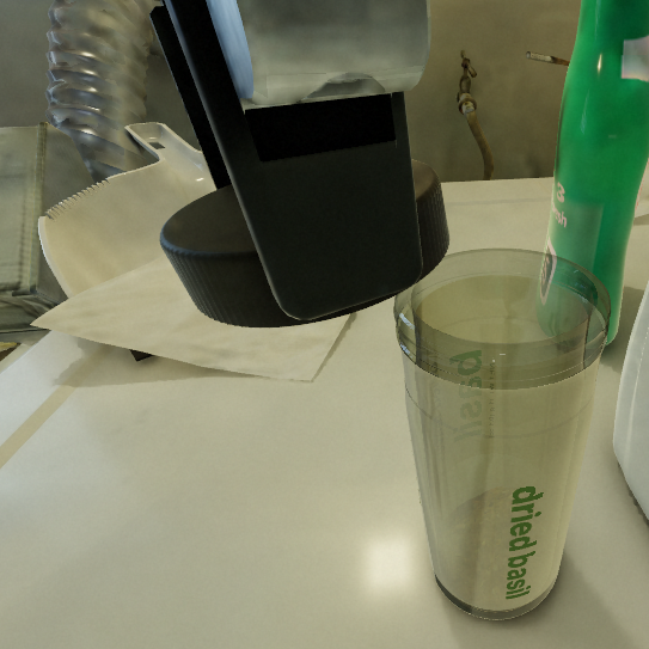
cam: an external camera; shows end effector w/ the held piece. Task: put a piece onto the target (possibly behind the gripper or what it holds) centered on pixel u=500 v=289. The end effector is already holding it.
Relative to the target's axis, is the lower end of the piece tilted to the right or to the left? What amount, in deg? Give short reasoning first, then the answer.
Lower end at (327, 256)
10 mm back along its center line: (310, 209)
If it were straight, that would be at (316, 208)
The difference has a component of 5.3 px to the left
At about 5.35 px/mm, that's 5.3 / 5.35 = 1.0 mm
Its upper end leans asin(1.0 / 10) = 6° that way, so its lower end points to the right
Final answer: 6° right
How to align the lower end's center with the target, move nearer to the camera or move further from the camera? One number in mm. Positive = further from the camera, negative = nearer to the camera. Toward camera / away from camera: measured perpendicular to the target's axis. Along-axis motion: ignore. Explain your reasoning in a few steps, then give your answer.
Lower end at (327, 256), target at (500, 289)
Gap along the axis ≈ 6.8 mm
Pushed straight on, it lands at (334, 286)
Its miss has a component of 16.9 px further from the camera
Scale that way ≈ 2.17 px/mm
Offset = 16.9 / 2.17 = 7.8 mm
Final answer: -7.8
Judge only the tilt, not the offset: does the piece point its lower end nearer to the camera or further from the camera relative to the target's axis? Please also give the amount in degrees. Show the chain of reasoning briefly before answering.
Lower end at (327, 256)
10 mm back along its center line: (310, 209)
If it were straight, that would be at (316, 208)
The difference has a component of 0.4 px nearer to the camera
At about 1.8 px/mm, that's 0.4 / 1.8 = 0.2 mm
Its upper end leans asin(0.2 / 10) = 1° that way, so its lower end points further from the camera
Final answer: 1° further
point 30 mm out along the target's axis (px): (505, 131)
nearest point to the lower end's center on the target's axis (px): (501, 258)
